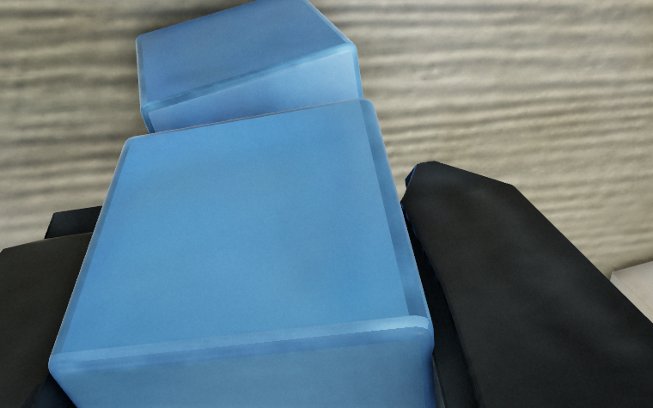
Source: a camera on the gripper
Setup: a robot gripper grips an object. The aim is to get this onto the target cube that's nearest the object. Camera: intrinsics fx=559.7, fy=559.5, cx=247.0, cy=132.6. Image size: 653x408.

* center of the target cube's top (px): [273, 167]
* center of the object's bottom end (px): [268, 203]
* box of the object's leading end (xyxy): [122, 91, 392, 286]
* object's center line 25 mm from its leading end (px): [266, 390]
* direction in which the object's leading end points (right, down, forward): [0.03, -0.59, 0.80]
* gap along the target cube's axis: 9 mm
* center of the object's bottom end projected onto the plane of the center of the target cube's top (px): [253, 166]
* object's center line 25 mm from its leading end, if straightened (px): [330, 365]
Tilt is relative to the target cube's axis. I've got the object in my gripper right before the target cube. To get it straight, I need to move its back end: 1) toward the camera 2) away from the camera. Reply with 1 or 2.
1
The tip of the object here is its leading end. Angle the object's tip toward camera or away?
away
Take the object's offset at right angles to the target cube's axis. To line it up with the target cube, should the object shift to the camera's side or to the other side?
the other side
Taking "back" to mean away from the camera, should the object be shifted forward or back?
back
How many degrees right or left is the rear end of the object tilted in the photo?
15° left.
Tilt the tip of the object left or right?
Left
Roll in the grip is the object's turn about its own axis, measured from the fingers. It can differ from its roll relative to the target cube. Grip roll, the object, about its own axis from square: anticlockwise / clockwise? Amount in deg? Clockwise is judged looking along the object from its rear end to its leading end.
0 degrees
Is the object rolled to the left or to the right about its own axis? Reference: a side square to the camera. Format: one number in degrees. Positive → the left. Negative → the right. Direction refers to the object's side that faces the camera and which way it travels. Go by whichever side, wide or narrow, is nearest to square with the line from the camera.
12
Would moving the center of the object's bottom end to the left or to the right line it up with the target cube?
right
